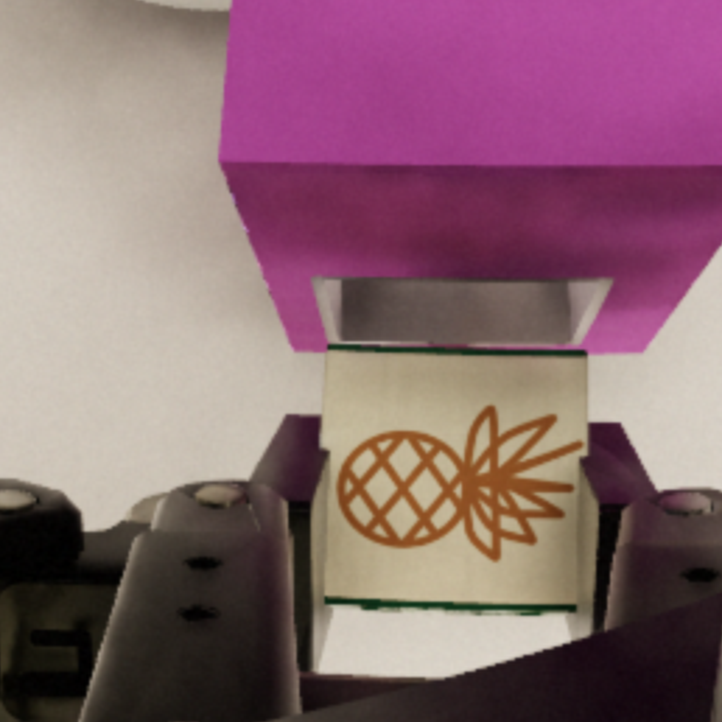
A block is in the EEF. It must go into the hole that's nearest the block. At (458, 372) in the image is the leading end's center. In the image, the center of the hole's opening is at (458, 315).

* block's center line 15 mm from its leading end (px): (454, 493)
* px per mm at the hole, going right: 7.5
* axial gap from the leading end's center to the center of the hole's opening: 10.4 mm
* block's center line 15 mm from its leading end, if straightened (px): (457, 493)
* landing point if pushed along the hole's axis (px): (458, 291)
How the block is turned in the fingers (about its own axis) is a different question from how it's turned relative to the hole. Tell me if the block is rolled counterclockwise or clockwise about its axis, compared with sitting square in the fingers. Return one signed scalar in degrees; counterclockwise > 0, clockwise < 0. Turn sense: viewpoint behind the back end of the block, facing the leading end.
1
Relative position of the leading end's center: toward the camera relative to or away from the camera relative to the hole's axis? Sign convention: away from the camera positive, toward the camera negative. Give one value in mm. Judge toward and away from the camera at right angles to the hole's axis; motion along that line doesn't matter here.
-12.2
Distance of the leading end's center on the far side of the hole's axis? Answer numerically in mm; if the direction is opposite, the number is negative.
-12.2
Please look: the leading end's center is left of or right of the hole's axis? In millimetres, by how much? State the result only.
0.0 mm
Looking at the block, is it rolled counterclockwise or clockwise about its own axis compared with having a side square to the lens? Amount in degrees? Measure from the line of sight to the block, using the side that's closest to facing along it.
counterclockwise, 1°
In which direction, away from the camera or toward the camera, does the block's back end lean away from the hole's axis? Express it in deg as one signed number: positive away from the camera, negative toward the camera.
0
